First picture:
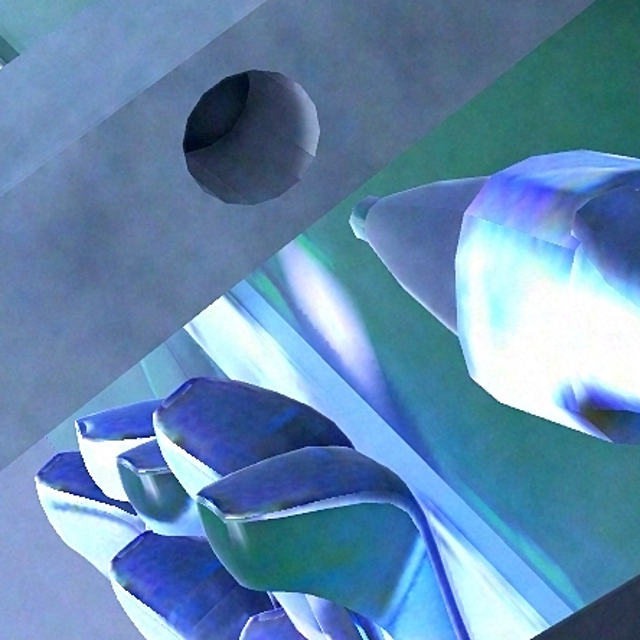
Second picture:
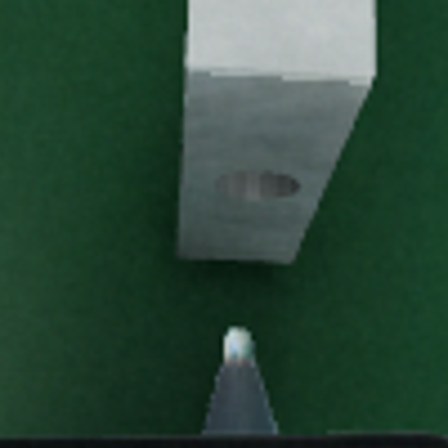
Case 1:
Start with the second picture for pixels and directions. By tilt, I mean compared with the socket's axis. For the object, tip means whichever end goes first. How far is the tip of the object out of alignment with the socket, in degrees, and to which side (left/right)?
3 degrees, left
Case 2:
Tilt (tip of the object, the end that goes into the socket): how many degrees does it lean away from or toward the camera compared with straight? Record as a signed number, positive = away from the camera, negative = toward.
-9°
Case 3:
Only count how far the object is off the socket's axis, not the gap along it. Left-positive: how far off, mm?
2 mm
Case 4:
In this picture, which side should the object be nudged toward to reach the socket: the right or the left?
It should be nudged toward the right.
